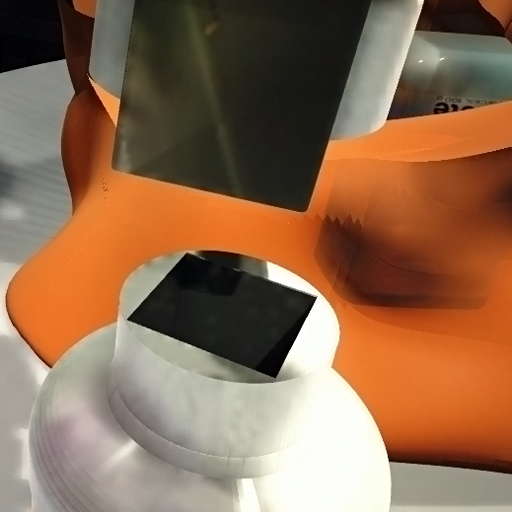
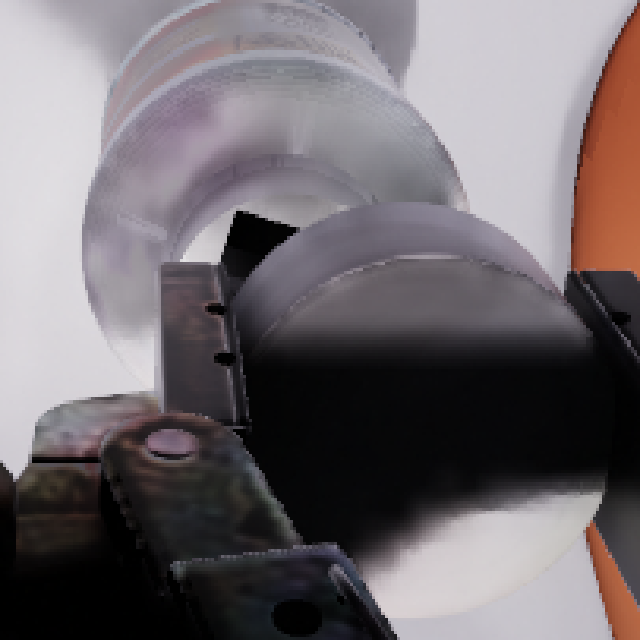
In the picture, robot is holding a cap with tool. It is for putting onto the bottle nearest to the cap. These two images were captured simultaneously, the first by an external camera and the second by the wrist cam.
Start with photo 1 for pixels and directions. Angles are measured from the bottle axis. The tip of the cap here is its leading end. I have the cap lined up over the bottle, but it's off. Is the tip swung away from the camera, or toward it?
Toward the camera.
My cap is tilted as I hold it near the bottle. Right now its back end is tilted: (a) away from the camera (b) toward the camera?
a
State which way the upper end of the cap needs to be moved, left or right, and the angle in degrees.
Left, 3.0 degrees
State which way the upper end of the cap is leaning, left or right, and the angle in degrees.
Right, 3.0 degrees
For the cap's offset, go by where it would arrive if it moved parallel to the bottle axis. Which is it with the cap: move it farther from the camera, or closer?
Move it closer to the camera, 9 mm.
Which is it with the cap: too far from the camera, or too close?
Too far from the camera, 9 mm.
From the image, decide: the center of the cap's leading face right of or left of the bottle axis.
left
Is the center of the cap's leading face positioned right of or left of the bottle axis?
left
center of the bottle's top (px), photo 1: (227, 307)
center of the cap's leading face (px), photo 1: (233, 85)
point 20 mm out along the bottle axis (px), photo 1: (250, 182)
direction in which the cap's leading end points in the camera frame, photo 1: [-0.11, 0.89, 0.45]
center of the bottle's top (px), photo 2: (289, 311)
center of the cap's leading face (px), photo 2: (394, 374)
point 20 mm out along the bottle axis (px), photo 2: (303, 373)
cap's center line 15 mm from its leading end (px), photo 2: (422, 442)
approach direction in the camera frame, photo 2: [0.00, -0.16, 0.99]
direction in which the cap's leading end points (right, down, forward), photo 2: [-0.04, -0.22, 0.98]
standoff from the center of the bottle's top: 30 mm
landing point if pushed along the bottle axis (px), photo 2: (361, 282)
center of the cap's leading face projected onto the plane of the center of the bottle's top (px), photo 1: (205, 269)
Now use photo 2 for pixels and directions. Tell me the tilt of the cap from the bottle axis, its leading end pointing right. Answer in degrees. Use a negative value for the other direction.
-1.7
